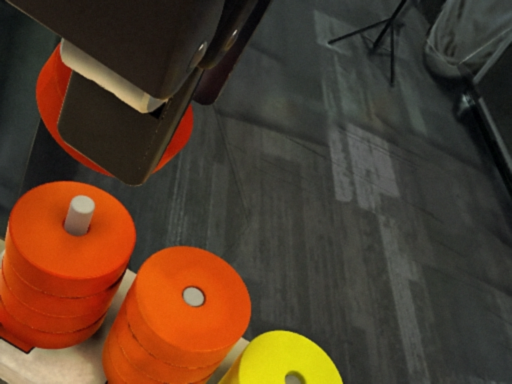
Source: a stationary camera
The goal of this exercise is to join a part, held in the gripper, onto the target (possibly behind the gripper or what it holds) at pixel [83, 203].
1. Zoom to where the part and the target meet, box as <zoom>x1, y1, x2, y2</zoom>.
<zoom>0, 40, 230, 270</zoom>
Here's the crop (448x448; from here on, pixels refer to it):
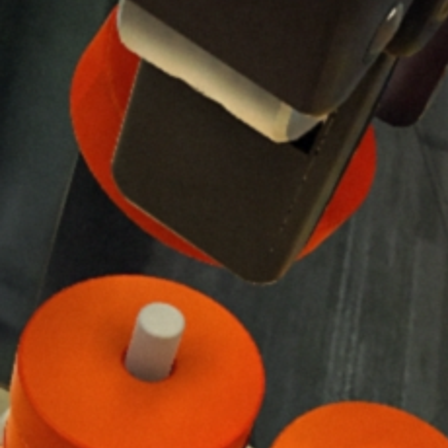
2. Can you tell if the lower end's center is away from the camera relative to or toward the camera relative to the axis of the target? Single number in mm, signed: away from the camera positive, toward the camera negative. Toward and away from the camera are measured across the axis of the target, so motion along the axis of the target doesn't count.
0
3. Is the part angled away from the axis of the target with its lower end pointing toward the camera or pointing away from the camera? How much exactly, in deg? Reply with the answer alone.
7.6° away
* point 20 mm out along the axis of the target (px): (192, 225)
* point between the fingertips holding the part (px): (281, 150)
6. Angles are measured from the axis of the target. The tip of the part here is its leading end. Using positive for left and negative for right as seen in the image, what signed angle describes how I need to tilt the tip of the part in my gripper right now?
-16.2°
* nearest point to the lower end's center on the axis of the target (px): (217, 145)
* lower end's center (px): (212, 143)
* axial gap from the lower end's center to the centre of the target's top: 35 mm
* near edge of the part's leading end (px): (172, 251)
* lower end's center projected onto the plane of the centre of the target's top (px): (158, 317)
